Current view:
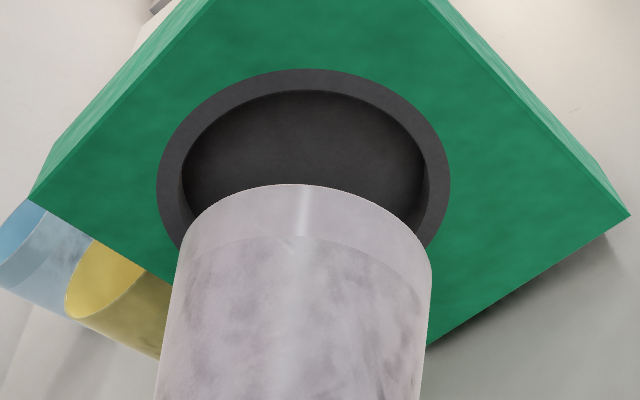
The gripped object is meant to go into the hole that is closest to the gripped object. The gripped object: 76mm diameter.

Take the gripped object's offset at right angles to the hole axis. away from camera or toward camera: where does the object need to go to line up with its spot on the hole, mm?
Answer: toward camera, 12.8 mm
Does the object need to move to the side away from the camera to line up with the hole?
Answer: No
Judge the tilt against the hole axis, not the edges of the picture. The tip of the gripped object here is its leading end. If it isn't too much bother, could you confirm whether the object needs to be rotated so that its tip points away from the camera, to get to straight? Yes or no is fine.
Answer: Yes
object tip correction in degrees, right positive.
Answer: -7.7
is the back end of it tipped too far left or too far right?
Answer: left
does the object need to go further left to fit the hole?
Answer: no
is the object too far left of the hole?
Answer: yes
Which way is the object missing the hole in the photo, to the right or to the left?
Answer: It's missing it to the left.
